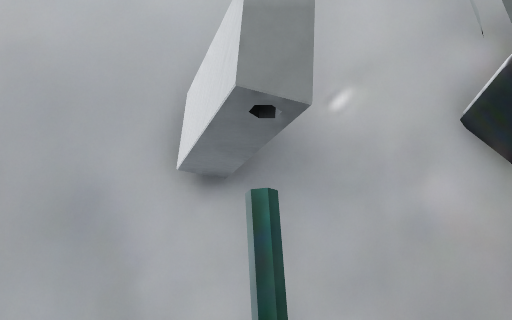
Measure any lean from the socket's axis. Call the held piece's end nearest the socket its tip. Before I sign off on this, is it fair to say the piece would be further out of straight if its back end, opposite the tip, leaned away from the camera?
Yes
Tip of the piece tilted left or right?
Left
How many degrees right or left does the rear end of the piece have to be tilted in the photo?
7.5° left.
